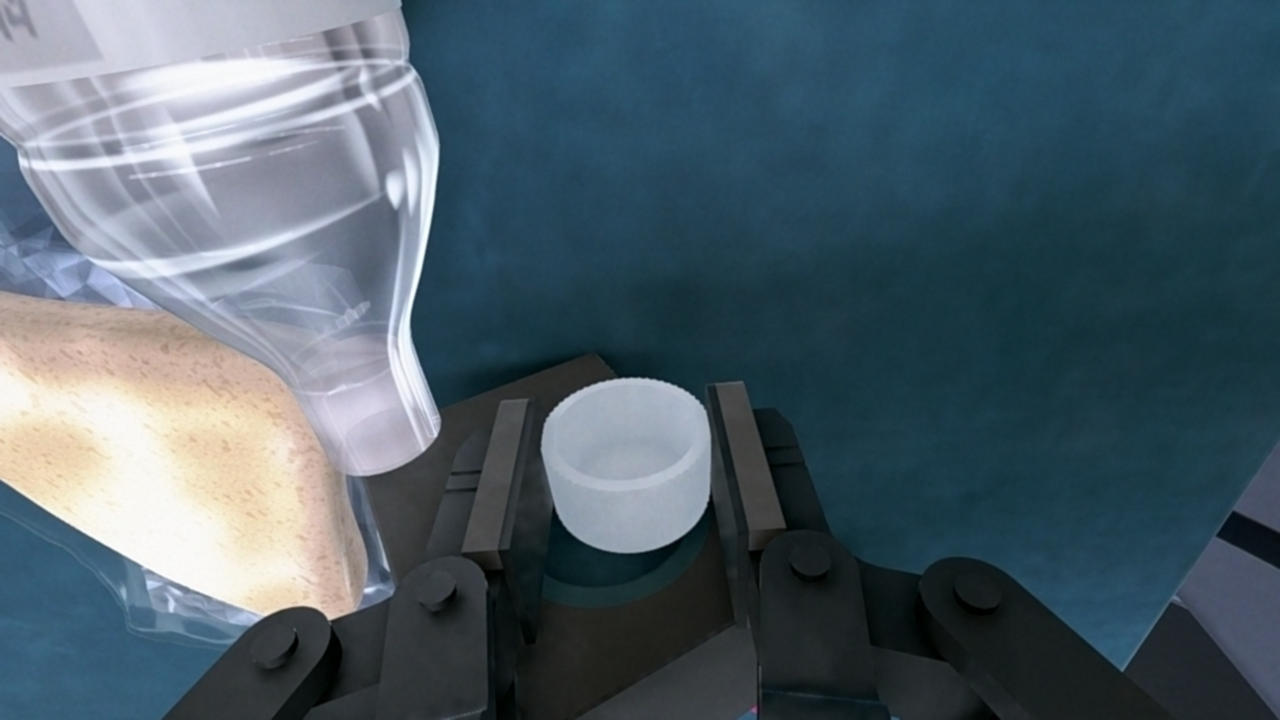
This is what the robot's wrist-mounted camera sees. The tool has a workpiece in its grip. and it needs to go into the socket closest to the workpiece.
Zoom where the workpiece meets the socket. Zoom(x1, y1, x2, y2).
zoom(490, 280, 930, 720)
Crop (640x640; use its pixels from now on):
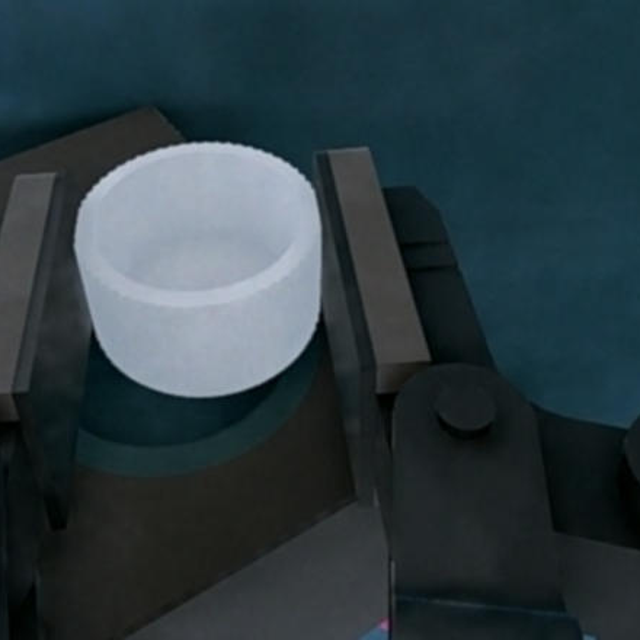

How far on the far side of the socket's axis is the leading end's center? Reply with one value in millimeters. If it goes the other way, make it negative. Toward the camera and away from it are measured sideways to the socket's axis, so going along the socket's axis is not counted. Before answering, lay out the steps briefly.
Leading end at (207,312), socket at (165,341)
Gap along the axis ≈ 2.3 mm
Pushed straight in, it lands at (208,323)
Its miss has a component of 10.9 px farther from the camera
Scale that way ≈ 5.45 px/mm
Offset = 10.9 / 5.45 = 2.0 mm
Answer: +2.0

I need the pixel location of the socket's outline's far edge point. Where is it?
(155,257)

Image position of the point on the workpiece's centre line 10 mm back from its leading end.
(201,258)

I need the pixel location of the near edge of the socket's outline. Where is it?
(177,445)

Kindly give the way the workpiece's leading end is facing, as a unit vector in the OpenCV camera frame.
[0.07, 0.82, 0.57]

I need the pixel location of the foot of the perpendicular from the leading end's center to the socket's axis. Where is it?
(163,330)
